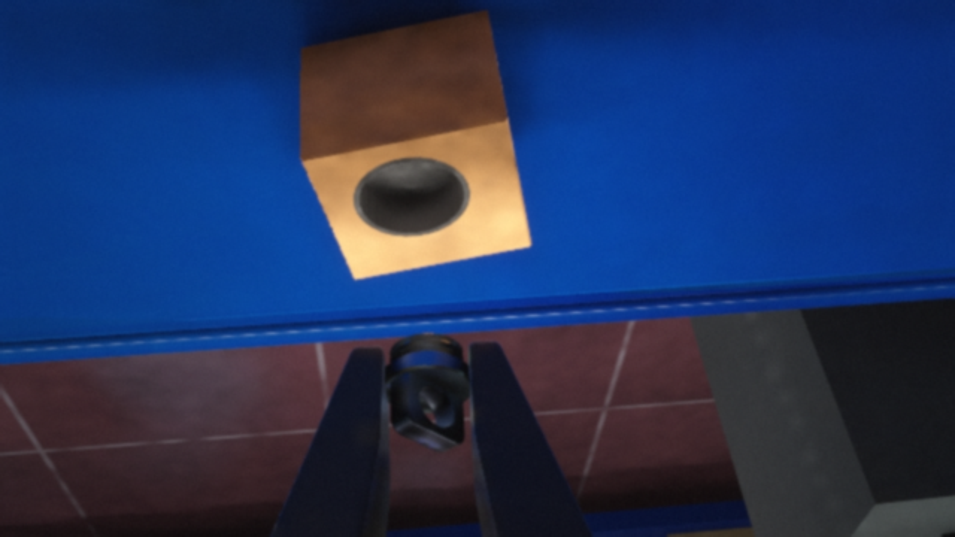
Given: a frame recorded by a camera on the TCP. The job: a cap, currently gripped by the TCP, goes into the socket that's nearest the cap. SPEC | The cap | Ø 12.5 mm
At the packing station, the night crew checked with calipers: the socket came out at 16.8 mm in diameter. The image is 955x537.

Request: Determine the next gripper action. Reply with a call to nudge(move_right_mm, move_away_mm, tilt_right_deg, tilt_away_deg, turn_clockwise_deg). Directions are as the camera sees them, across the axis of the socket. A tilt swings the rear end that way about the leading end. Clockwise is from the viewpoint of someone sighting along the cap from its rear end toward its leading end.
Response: nudge(-0.1, 1.9, 3, 0, 0)
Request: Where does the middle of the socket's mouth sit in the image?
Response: [412, 198]
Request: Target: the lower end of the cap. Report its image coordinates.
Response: [426, 351]
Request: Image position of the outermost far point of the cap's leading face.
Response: [428, 371]
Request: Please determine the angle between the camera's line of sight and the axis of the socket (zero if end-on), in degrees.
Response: 48
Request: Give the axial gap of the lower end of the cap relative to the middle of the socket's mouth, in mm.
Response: 30.6
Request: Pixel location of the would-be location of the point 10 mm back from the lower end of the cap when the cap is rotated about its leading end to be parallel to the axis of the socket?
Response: [432, 415]
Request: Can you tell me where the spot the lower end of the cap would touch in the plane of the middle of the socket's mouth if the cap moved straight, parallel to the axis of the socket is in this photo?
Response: [411, 190]
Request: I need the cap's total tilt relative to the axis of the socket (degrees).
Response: 3
